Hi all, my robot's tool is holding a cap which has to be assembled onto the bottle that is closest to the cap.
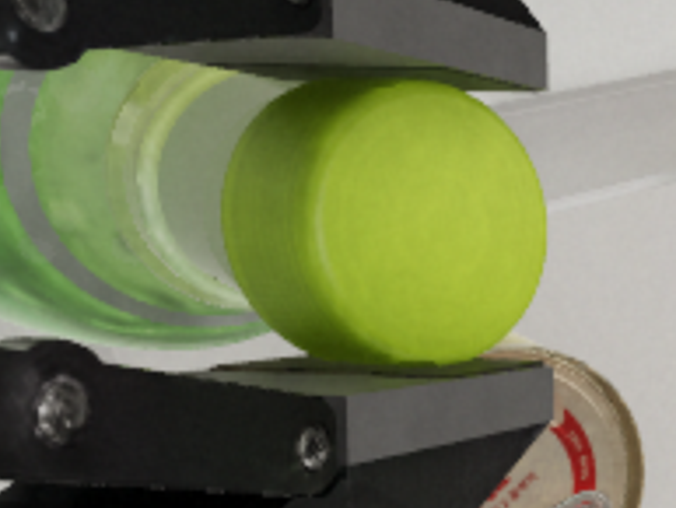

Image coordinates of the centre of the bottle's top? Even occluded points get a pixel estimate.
(332, 205)

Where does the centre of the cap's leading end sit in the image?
(360, 223)

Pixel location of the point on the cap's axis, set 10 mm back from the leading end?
(426, 225)

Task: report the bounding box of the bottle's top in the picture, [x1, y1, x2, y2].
[200, 85, 448, 320]

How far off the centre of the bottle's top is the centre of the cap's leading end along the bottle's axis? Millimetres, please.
6.5 mm

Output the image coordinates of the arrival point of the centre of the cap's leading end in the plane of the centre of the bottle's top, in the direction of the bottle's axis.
(331, 210)

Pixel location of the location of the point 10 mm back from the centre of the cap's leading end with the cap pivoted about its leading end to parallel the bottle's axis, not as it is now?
(408, 245)

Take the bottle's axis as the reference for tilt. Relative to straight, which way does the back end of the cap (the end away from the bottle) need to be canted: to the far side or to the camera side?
Camera side

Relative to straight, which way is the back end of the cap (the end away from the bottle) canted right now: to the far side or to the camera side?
Far side

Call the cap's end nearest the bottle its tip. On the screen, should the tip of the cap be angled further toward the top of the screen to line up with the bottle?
Yes

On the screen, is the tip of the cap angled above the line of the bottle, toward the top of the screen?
No

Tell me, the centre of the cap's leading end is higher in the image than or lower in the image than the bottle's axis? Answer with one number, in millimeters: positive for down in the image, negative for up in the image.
+0.5
